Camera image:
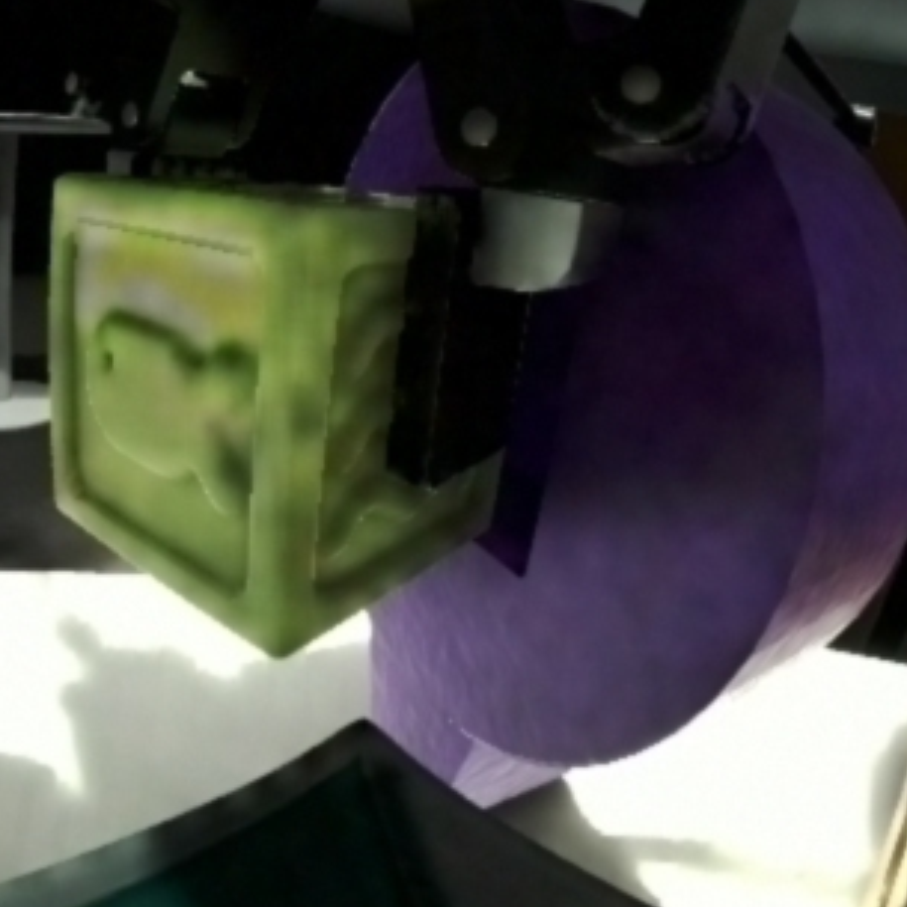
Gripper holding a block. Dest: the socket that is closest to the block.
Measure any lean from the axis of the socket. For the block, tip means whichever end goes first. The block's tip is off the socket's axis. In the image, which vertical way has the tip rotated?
Up
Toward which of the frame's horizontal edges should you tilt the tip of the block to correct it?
Toward the bottom edge
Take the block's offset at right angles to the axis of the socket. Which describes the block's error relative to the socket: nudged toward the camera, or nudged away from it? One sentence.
It's nudged away from the camera.
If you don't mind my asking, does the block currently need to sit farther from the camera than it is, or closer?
closer
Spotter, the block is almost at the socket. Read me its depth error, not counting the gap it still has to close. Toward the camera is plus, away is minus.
-2.2 mm
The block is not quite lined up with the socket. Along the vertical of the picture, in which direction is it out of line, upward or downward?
Upward
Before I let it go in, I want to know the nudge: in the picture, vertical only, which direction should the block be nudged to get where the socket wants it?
Down
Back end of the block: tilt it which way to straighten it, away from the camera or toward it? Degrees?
Away from the camera, 24.4°
